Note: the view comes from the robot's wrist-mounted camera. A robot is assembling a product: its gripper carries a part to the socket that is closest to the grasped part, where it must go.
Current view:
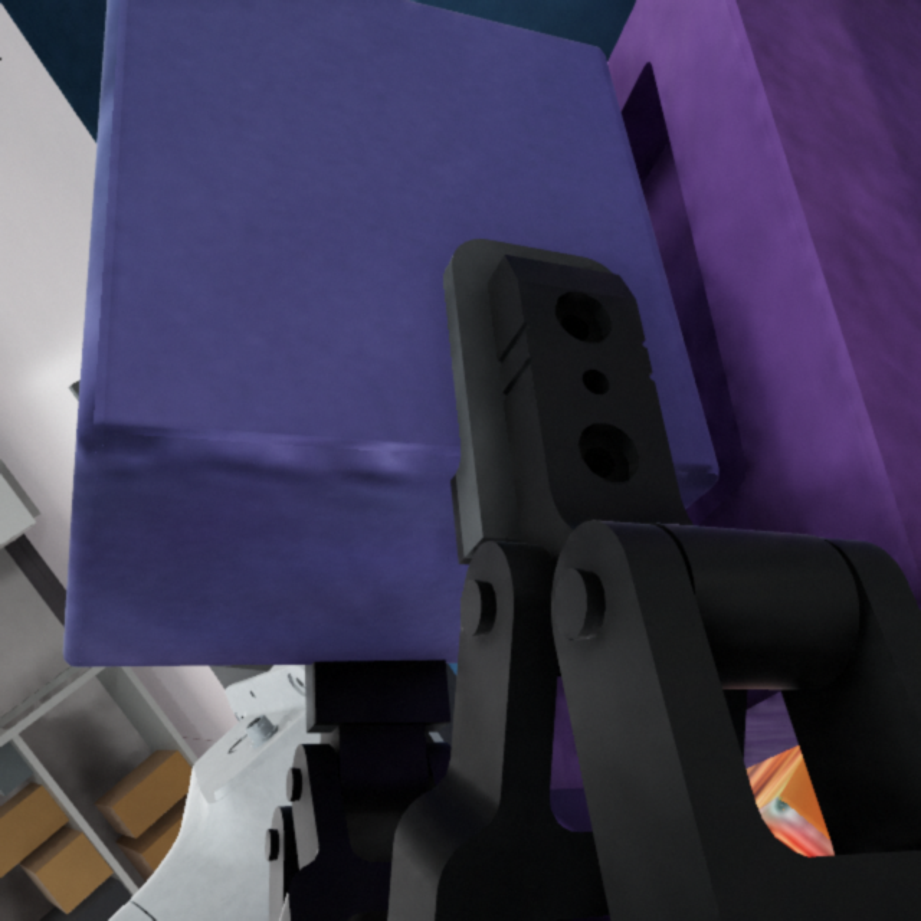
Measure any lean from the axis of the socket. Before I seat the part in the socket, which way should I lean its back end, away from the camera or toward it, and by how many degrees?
Away from the camera, by 6 degrees.
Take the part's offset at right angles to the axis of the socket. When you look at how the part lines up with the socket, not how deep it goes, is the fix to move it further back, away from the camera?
Yes
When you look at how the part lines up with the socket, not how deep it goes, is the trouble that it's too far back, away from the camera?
No
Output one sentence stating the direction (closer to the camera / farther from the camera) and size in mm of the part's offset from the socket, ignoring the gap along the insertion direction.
The part is 4.5 mm closer to the camera.
